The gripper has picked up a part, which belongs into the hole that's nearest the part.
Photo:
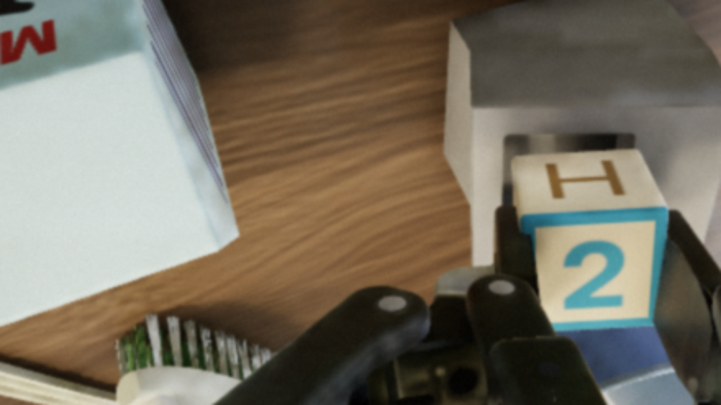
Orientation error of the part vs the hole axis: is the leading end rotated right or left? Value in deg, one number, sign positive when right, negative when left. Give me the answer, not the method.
-2.2
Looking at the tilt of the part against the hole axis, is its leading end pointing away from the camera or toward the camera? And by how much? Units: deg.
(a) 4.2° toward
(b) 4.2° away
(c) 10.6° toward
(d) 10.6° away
d
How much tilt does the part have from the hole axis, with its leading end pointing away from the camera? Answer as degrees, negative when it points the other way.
10.6
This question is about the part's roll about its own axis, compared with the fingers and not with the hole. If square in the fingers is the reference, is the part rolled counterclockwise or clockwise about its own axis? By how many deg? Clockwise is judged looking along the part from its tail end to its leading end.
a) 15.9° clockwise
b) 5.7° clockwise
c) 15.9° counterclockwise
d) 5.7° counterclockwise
d
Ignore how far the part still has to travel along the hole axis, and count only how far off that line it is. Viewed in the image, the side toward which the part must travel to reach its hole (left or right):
Left
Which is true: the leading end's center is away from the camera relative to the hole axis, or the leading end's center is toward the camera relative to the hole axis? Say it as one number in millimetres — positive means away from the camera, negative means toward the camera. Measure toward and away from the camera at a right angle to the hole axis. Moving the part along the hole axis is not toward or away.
-0.4
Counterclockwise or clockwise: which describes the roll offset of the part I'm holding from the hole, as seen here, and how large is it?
Counterclockwise, 3.2°.
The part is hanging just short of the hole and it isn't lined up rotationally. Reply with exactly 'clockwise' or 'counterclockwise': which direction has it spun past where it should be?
counterclockwise
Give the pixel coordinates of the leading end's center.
(574, 206)
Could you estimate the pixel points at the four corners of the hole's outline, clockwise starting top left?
(503, 134), (636, 133), (619, 233), (500, 234)
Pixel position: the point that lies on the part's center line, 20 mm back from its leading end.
(586, 248)
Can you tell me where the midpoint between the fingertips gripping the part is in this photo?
(582, 246)
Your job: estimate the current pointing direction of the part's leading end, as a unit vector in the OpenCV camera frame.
[-0.02, -0.50, 0.86]
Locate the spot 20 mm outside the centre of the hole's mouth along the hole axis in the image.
(573, 237)
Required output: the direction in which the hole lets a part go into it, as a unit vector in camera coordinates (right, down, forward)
[-0.02, -0.66, 0.75]
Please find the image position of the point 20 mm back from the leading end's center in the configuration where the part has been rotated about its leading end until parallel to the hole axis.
(585, 262)
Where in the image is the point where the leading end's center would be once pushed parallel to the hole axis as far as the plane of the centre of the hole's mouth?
(570, 184)
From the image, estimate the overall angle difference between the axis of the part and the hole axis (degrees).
10.9
